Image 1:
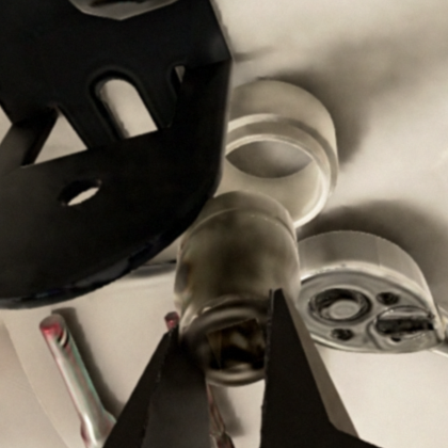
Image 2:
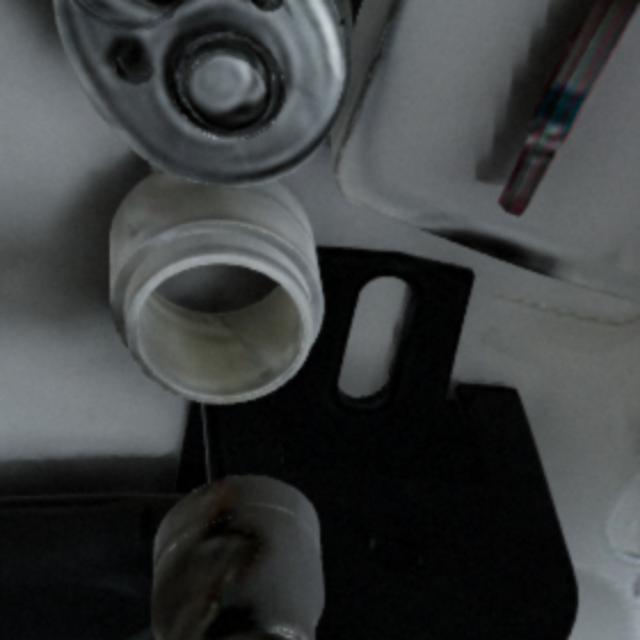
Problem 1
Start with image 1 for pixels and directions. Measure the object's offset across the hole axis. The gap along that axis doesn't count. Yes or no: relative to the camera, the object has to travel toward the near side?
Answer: No

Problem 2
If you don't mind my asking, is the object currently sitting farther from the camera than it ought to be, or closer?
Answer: closer

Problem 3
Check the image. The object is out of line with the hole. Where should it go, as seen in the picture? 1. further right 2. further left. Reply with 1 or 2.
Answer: 1

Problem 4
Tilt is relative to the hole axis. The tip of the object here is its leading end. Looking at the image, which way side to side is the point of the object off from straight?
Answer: Left

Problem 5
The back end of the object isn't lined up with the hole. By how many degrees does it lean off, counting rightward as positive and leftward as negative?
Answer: +4°

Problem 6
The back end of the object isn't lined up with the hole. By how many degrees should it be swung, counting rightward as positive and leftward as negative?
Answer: -4°
